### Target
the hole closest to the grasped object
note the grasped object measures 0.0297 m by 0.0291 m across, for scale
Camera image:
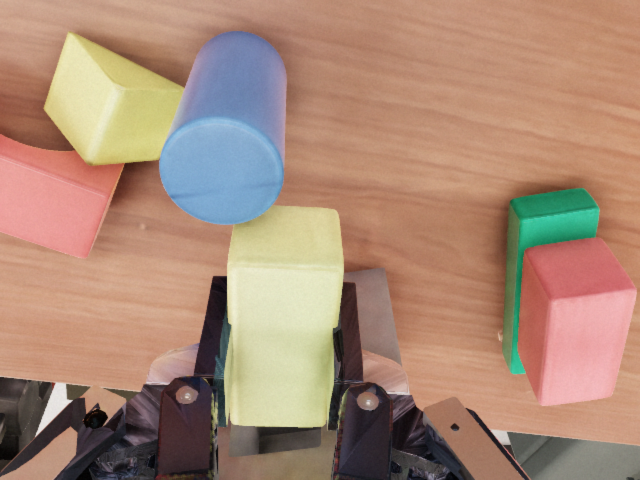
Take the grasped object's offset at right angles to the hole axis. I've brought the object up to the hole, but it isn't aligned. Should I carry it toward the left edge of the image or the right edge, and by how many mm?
The left edge, 3 mm
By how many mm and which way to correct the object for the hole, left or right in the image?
3 mm left
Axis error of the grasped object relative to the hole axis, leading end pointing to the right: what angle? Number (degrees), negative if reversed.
-14
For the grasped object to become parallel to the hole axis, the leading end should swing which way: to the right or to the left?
right
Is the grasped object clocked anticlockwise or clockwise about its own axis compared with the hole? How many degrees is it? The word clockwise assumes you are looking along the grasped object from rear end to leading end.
0°
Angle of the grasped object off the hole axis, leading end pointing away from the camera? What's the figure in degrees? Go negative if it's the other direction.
-1
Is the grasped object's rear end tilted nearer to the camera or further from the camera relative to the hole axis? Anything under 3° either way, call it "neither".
neither
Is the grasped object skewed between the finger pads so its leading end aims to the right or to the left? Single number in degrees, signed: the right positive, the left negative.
0
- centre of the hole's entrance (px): (275, 410)
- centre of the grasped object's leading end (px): (279, 390)
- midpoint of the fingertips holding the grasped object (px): (284, 301)
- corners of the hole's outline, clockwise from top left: (235, 379), (318, 368), (321, 446), (227, 458)
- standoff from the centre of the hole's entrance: 10 mm
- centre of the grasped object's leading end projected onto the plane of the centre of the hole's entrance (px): (285, 408)
